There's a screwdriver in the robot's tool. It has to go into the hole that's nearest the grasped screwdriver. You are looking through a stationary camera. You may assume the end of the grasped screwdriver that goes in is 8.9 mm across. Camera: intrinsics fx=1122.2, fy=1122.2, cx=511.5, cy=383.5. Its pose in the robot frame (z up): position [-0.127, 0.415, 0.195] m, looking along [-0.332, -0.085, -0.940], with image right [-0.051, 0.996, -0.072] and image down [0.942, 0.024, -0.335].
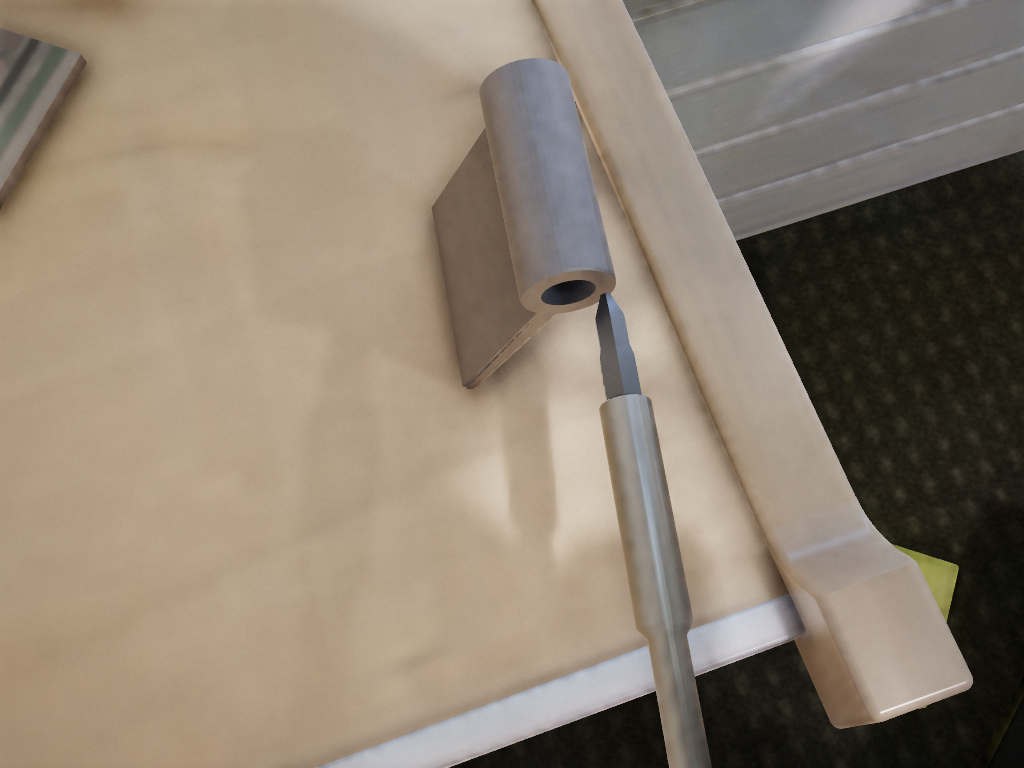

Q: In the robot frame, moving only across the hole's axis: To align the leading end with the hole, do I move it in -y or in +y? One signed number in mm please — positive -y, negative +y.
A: +6.1

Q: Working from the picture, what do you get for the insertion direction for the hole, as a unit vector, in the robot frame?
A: [-0.97, -0.23, 0.00]

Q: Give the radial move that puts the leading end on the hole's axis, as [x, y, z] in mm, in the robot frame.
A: [1.4, -6.1, 0.1]

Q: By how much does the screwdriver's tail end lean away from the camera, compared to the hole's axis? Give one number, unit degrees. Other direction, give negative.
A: -6.5

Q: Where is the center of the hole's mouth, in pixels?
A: (568, 292)

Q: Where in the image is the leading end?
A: (605, 295)

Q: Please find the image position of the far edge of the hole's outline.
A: (571, 303)

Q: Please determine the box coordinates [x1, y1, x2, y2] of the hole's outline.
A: [541, 279, 595, 305]

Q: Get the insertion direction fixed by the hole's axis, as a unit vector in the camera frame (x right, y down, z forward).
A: [-0.18, -0.92, 0.34]

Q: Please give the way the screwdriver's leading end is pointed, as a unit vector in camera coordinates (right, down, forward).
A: [-0.12, -0.89, 0.44]

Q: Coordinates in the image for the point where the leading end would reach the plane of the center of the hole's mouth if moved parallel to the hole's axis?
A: (603, 286)
